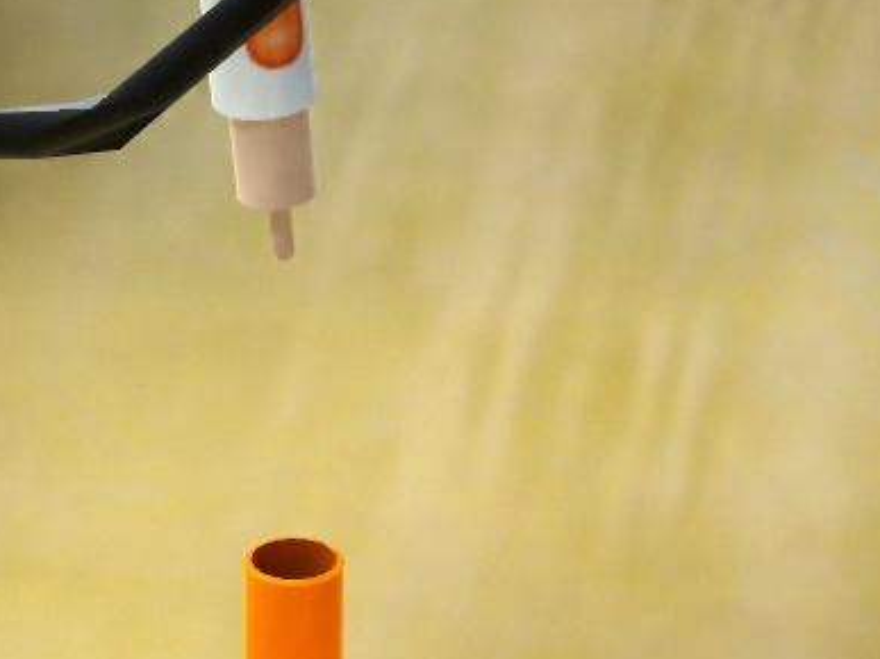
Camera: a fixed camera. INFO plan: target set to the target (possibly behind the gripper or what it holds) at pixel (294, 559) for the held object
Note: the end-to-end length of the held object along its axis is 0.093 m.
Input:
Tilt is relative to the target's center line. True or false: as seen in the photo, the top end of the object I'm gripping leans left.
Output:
True
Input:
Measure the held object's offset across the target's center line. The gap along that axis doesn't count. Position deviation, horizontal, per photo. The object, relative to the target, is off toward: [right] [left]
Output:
Left
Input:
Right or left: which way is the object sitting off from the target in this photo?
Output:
left
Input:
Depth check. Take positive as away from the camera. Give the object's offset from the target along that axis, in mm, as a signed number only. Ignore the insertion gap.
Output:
-2.8
